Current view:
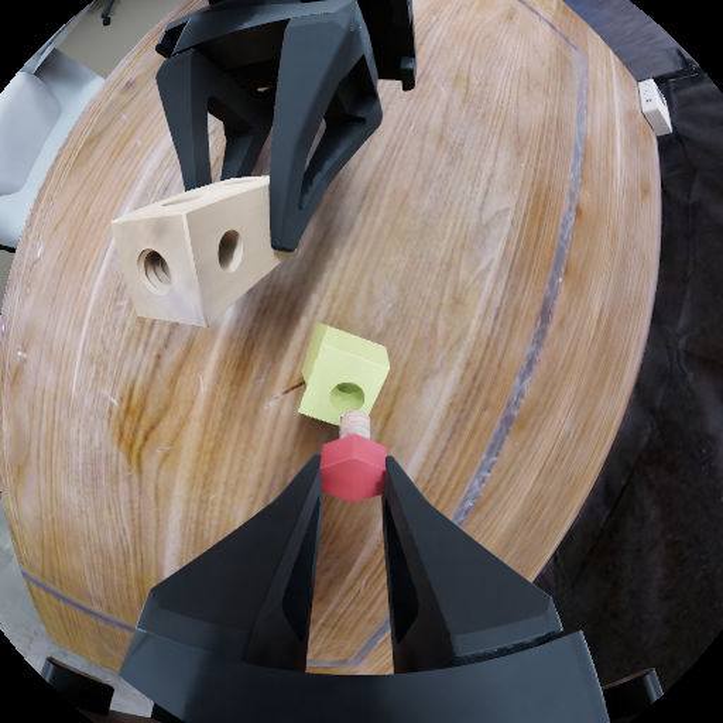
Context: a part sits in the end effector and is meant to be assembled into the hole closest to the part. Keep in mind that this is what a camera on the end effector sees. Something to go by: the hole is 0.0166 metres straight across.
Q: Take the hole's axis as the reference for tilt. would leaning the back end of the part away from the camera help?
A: no
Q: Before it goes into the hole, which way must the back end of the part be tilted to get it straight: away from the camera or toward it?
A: The back end must be tilted 8° toward the camera.
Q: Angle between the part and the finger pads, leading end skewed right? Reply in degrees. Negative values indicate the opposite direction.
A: 1
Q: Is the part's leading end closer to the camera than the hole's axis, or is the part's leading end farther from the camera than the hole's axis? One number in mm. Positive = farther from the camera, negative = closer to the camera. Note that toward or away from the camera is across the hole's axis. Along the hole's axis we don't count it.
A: -0.4
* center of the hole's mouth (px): (347, 398)
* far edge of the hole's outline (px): (346, 413)
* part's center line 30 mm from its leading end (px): (353, 475)
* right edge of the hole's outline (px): (365, 399)
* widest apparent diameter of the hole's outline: 35 px
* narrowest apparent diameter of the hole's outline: 31 px
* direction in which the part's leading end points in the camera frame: [0.00, -0.51, 0.86]
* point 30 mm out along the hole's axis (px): (344, 435)
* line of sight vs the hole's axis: 29°
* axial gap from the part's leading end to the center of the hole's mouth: 18.6 mm
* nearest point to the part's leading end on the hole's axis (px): (345, 419)
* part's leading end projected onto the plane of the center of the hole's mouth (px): (355, 397)
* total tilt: 8°
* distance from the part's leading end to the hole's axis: 4.0 mm
